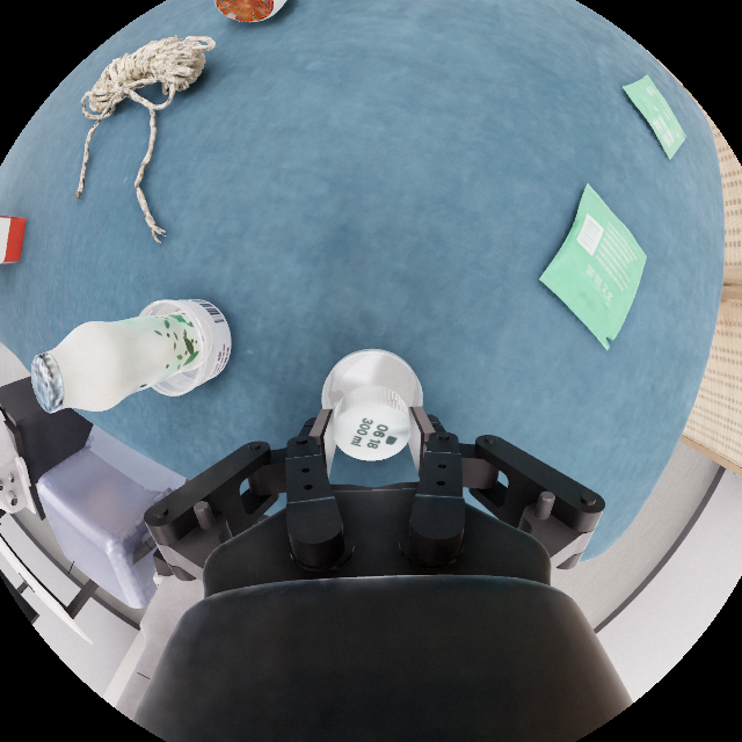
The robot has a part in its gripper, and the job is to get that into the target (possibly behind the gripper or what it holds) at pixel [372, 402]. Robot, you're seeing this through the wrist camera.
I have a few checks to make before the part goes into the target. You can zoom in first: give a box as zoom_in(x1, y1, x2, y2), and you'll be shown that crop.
zoom_in(270, 310, 480, 520)
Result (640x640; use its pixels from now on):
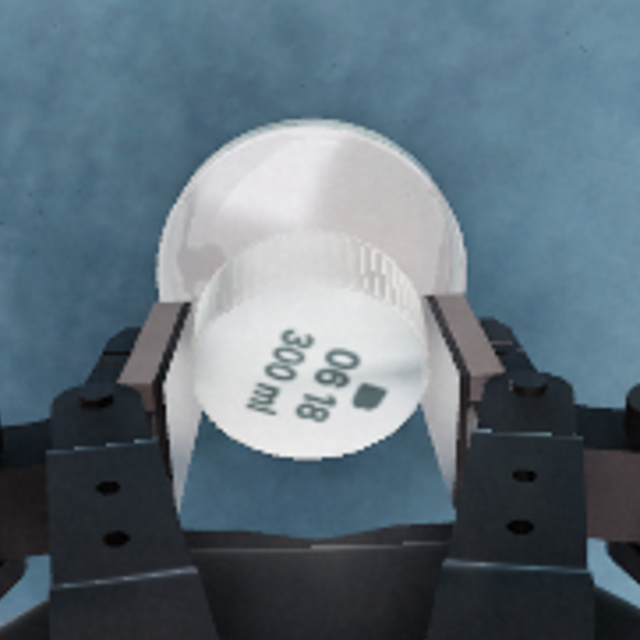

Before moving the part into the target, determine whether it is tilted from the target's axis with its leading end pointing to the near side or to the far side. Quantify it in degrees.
Near side, 16 degrees

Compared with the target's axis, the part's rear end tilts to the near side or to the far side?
Far side

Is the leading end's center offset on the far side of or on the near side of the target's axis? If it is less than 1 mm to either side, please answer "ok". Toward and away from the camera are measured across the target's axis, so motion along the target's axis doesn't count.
Far side

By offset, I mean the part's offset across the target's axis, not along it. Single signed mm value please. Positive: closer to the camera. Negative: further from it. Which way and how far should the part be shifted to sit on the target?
3

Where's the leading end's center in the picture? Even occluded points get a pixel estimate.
(308, 318)

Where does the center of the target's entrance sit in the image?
(311, 280)

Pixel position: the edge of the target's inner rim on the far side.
(311, 414)

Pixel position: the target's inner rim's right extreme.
(462, 280)

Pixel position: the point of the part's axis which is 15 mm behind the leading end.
(310, 372)

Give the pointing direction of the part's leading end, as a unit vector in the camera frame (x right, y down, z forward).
[-0.02, -0.49, 0.87]

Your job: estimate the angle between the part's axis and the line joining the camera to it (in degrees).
38 degrees

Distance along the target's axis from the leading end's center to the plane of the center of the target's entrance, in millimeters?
11 mm

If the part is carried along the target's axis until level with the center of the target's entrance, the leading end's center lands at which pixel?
(309, 297)

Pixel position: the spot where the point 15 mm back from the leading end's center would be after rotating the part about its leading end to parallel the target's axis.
(308, 351)
